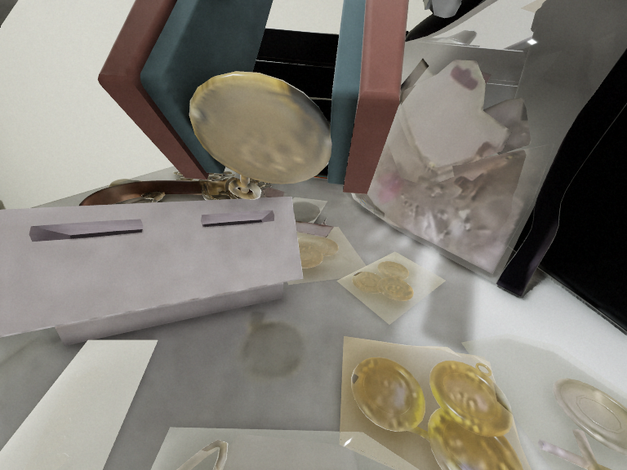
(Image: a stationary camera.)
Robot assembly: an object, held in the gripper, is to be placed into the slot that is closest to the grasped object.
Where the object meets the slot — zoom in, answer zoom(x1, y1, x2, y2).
zoom(110, 30, 310, 230)
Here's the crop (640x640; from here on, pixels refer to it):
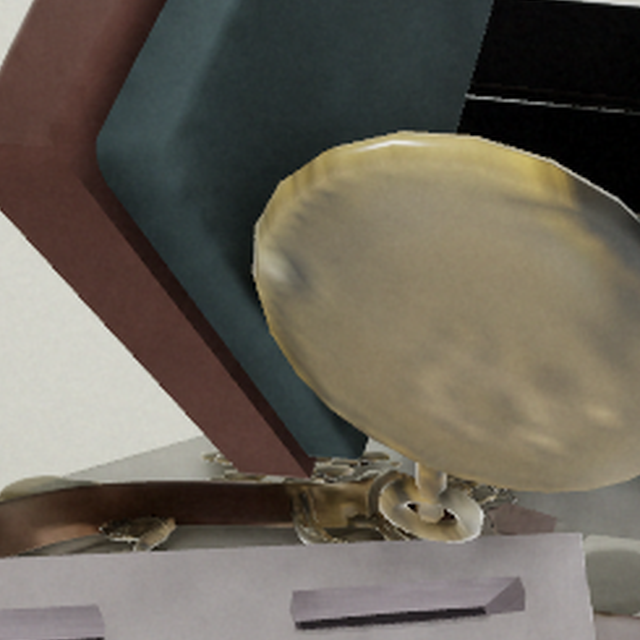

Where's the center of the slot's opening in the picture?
[414, 601]

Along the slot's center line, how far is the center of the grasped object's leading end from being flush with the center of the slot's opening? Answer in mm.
Can't tell exactly when looking along the axis: about 21 to 32 mm. A side view would help.

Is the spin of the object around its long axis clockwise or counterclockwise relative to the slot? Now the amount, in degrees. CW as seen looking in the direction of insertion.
Clockwise, 20°

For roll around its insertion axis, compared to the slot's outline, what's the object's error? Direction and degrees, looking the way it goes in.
Clockwise 20°

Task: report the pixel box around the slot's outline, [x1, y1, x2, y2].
[289, 576, 526, 630]

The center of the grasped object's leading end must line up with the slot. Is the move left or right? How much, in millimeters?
Right, 2.5 mm

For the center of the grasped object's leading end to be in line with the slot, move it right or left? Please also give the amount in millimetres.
Right, 2.5 mm

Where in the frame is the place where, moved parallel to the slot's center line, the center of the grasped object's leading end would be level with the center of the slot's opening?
[389, 599]

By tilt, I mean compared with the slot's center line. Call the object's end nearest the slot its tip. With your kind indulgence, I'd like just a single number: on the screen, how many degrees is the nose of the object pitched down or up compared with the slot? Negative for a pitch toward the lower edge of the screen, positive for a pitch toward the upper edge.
-9°

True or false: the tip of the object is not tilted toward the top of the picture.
True

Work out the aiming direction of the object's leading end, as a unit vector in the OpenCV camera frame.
[-0.41, 0.26, 0.87]

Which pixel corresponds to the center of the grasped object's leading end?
[424, 532]

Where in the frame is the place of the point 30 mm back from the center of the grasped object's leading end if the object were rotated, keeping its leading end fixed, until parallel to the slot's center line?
[536, 316]

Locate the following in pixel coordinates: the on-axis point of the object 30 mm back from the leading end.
[550, 211]
